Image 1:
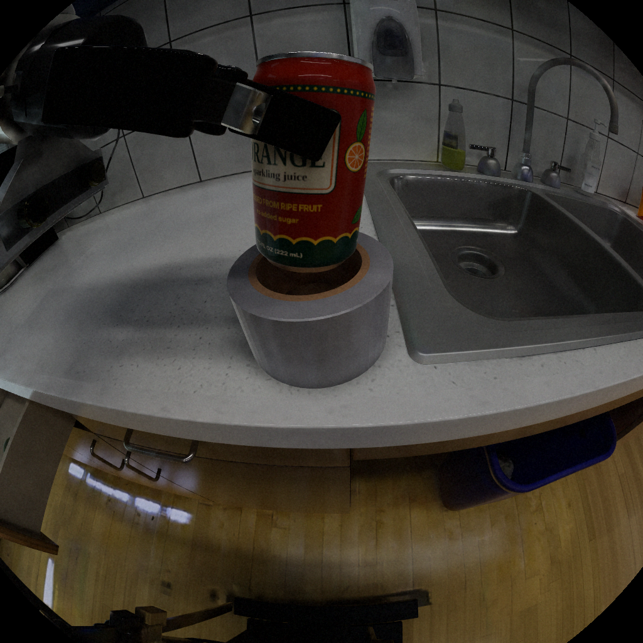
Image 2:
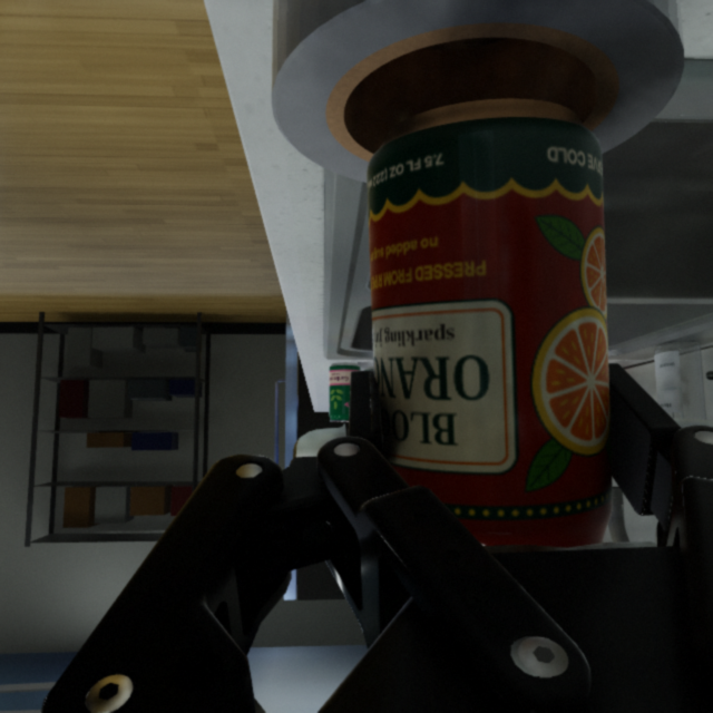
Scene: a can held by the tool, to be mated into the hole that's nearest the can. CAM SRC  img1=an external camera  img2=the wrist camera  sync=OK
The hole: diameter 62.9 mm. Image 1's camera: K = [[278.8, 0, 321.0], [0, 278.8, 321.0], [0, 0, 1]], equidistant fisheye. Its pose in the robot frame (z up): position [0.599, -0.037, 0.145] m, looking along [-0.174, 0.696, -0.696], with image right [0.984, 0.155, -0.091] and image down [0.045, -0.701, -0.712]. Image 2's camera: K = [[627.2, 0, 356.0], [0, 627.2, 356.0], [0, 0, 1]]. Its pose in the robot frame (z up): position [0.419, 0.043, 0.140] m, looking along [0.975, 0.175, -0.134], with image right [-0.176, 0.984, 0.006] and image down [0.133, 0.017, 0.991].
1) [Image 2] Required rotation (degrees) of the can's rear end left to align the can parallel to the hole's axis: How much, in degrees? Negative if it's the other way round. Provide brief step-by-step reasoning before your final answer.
Leading end at [479, 134]
50 mm back along its center line: [485, 331]
If it were straight, that would be at [485, 328]
The difference has a component of 0.1 px left
At about 4.11 px/mm, that's 0.1 / 4.11 = 0.0 mm
Its rear end leans asin(0.0 / 50) = 0° that way
Final answer: 0
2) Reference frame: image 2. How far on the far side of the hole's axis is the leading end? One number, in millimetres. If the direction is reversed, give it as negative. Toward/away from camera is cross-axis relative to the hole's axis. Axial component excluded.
0.0
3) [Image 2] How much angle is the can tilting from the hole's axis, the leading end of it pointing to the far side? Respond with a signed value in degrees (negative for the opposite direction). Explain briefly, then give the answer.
If it were straight, the can would be seen about 63° from end-on
It's seen about 72° from end-on
Its rear end leans 72 - 63 = 9° to the far side, so its leading end points to the near side
Final answer: -9
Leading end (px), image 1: [306, 251]
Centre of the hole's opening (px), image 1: [308, 261]
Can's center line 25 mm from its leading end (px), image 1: [307, 211]
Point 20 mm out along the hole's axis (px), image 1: [303, 231]
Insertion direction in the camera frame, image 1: [0.09, 0.71, 0.70]
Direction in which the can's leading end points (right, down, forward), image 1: [-0.05, 0.74, 0.68]
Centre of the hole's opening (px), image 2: [466, 115]
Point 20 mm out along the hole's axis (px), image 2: [469, 190]
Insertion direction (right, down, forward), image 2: [-0.01, -0.99, 0.13]
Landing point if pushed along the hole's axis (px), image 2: [478, 114]
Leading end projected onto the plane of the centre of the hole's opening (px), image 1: [307, 259]
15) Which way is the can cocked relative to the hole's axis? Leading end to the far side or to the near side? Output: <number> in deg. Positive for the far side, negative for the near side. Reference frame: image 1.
-1
